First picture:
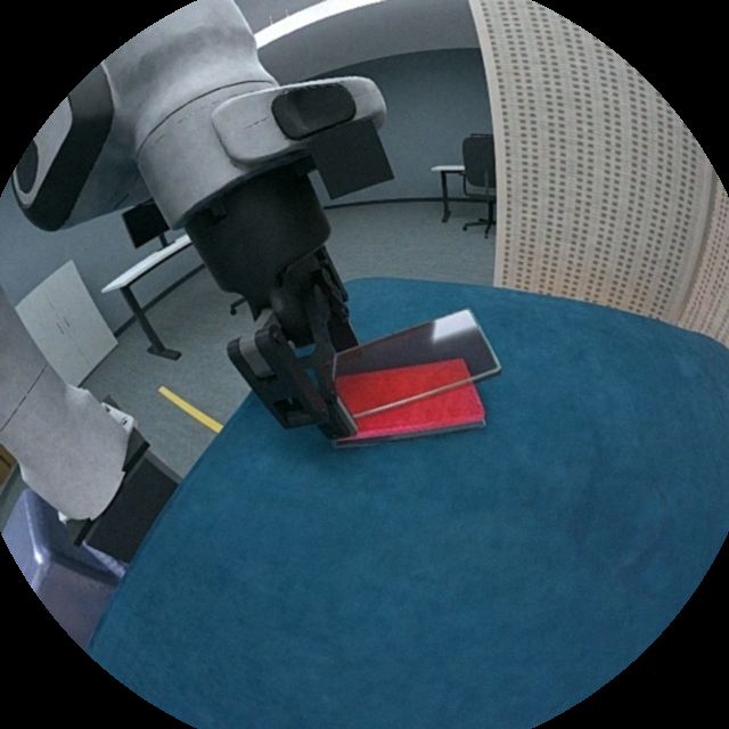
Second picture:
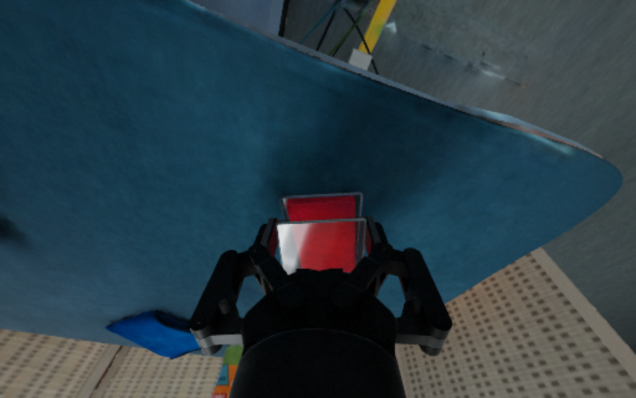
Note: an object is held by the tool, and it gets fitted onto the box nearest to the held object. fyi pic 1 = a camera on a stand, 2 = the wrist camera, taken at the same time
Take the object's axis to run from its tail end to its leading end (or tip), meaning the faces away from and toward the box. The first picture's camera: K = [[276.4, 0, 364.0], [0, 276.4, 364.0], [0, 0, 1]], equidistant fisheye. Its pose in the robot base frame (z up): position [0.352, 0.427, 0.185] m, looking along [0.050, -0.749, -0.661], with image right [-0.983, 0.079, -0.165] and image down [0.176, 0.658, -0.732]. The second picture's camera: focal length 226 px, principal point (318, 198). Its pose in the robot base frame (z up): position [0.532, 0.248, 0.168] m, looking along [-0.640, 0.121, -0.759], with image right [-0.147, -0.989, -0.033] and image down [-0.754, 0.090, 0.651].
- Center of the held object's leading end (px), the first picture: (407, 364)
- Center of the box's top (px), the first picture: (405, 393)
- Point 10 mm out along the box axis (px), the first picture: (404, 385)
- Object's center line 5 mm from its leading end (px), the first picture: (404, 359)
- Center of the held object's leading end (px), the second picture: (324, 272)
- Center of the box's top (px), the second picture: (325, 243)
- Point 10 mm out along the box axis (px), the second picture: (325, 250)
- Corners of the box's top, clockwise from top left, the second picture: (285, 204), (356, 200), (355, 272), (303, 273)
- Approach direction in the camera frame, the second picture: [0.03, -0.65, 0.76]
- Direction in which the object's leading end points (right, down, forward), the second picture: [0.03, -0.42, 0.91]
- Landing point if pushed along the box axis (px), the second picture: (324, 245)
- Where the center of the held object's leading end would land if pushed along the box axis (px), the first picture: (409, 394)
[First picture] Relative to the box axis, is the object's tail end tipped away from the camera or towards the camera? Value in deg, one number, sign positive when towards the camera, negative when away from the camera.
-1
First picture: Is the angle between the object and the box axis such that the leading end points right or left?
Right
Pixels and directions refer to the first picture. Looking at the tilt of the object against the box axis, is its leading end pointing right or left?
Right
